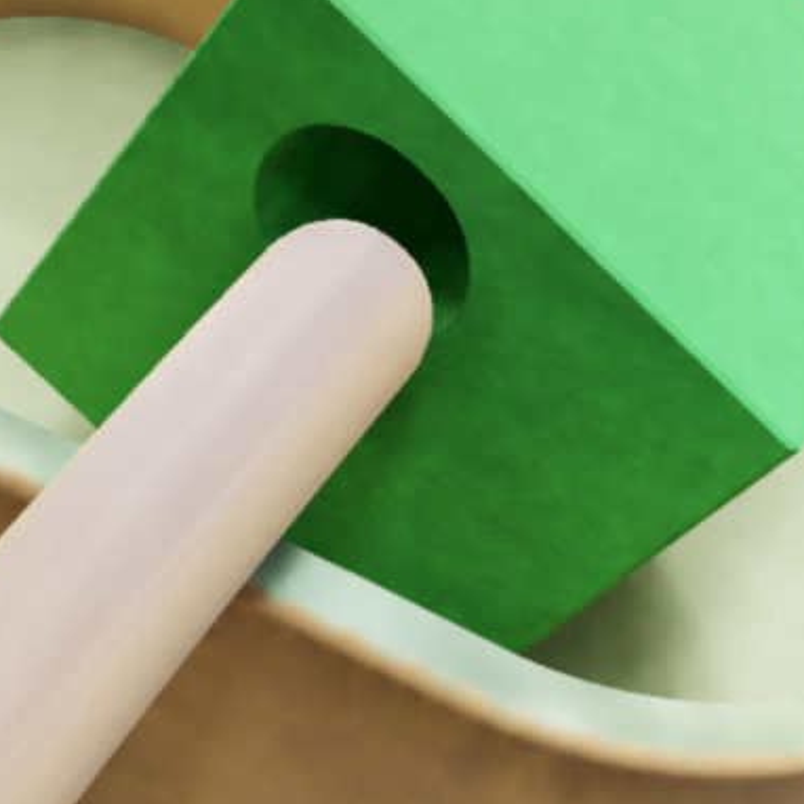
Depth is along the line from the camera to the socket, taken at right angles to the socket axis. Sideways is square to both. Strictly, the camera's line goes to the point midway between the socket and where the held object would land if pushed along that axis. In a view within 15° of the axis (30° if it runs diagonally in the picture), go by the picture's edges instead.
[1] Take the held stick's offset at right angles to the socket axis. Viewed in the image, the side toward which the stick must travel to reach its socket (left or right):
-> Left

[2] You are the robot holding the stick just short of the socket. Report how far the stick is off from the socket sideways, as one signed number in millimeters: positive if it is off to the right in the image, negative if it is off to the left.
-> +2.9 mm

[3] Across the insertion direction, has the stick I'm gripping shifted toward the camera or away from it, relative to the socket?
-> It has shifted toward the camera.

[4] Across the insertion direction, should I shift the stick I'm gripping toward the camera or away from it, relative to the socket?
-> I should shift it away from the camera.

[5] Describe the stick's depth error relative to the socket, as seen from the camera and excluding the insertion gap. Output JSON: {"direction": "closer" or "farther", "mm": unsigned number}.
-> {"direction": "closer", "mm": 2.6}

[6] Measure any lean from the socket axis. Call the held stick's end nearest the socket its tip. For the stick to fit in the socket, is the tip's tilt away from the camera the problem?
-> Yes

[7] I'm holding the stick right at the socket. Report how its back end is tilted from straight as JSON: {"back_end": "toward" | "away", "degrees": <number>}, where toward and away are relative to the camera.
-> {"back_end": "toward", "degrees": 4}

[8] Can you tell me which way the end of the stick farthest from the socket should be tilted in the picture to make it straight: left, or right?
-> Left

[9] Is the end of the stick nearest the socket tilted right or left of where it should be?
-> left

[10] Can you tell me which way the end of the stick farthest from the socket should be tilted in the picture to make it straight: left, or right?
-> Left
